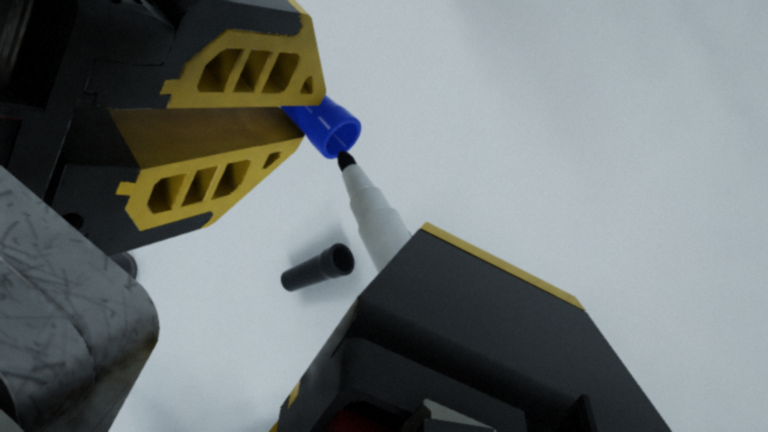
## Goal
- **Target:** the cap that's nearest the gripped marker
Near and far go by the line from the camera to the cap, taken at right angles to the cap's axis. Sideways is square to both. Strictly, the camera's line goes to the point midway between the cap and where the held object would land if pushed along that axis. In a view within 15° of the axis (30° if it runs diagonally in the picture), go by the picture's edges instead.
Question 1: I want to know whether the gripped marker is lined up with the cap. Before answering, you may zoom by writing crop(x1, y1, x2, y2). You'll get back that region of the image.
crop(310, 90, 450, 230)
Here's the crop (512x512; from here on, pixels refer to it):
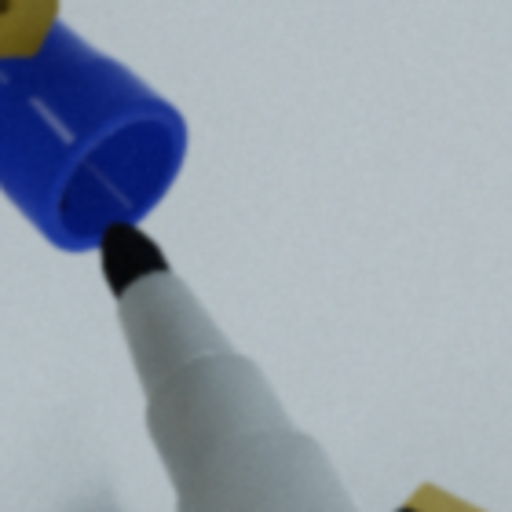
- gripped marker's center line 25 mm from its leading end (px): (232, 449)
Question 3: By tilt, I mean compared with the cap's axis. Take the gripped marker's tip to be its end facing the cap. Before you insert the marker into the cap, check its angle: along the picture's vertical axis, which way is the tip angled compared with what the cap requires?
Up
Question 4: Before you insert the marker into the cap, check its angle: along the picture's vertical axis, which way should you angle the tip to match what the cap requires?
Down
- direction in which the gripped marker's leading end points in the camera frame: [-0.36, -0.66, 0.66]
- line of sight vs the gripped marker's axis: 44 deg
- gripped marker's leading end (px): (113, 227)
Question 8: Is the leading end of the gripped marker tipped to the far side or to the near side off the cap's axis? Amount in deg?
far side, 16 deg
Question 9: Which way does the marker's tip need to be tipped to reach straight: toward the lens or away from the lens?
Toward the lens, by 16°.
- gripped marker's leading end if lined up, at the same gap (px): (140, 201)
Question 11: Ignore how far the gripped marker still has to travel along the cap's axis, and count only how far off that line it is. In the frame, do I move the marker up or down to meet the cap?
up
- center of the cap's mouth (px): (117, 180)
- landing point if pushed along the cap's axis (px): (90, 205)
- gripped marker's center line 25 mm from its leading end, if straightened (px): (331, 437)
